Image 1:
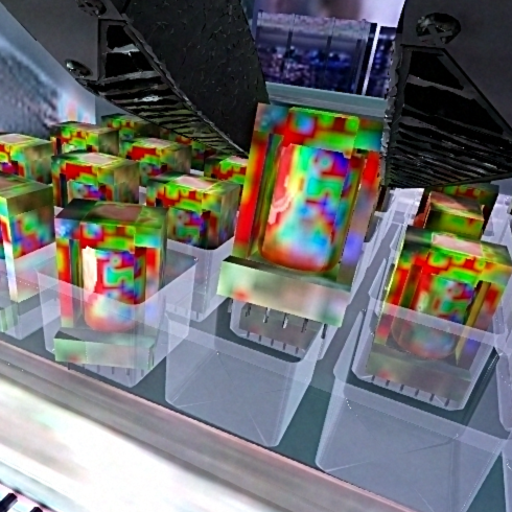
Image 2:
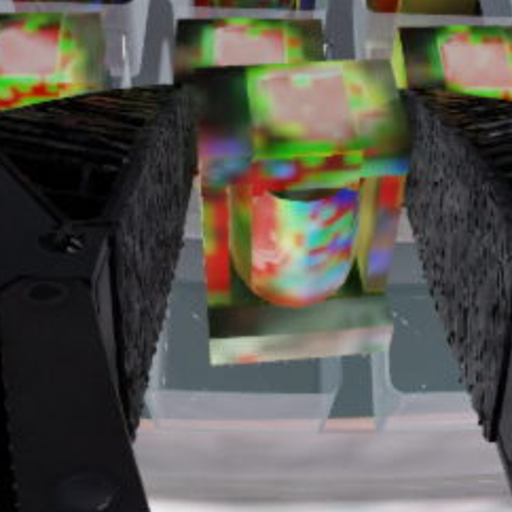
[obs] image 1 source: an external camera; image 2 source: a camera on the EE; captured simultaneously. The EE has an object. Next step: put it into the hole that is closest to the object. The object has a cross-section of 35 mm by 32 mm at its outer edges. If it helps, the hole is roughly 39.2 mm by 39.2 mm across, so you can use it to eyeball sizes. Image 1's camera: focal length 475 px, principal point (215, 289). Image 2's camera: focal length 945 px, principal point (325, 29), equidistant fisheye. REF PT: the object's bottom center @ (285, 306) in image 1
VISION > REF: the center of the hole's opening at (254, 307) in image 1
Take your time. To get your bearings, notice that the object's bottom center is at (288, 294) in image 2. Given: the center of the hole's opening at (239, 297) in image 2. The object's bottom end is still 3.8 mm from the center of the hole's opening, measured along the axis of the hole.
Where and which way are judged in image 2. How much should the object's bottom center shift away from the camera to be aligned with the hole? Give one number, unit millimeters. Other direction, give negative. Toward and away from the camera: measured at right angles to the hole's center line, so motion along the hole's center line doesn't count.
0.4
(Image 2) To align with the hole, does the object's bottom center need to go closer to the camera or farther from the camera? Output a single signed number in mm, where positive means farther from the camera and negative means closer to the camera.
0.4
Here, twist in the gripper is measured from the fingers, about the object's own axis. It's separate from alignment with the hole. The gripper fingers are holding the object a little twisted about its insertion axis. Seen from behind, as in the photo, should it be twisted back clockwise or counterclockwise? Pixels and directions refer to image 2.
Clockwise
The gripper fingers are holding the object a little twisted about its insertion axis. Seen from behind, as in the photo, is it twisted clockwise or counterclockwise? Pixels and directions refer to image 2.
Counterclockwise
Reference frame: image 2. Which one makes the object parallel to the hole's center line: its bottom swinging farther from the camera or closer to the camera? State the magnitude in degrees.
farther, 9°
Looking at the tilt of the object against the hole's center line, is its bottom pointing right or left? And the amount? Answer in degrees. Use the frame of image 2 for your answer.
right, 1°
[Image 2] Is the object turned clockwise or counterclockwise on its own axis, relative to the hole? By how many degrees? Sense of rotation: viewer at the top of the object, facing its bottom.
counterclockwise, 6°
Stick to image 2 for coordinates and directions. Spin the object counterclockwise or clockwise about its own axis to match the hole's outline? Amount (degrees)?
clockwise, 6°
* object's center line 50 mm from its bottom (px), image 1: (326, 124)
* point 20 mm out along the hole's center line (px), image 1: (264, 245)
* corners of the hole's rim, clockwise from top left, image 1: (160, 315), (222, 265), (336, 299), (298, 365)
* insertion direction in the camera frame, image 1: [-0.10, 0.87, 0.47]
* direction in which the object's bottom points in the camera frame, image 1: [-0.16, 0.93, 0.34]
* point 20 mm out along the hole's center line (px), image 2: (239, 252)
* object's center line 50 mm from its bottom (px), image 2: (299, 115)
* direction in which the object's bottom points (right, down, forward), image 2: [-0.06, 0.76, 0.64]
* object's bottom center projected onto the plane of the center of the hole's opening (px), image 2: (287, 302)
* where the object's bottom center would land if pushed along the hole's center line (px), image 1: (283, 317)
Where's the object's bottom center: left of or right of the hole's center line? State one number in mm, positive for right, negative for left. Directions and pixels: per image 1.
8.9
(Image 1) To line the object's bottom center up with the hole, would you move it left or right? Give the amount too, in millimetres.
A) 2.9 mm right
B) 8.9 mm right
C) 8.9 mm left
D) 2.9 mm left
C
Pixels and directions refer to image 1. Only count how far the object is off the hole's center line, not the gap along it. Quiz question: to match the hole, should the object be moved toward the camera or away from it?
Away from it
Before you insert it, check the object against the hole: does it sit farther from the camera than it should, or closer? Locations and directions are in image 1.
Closer
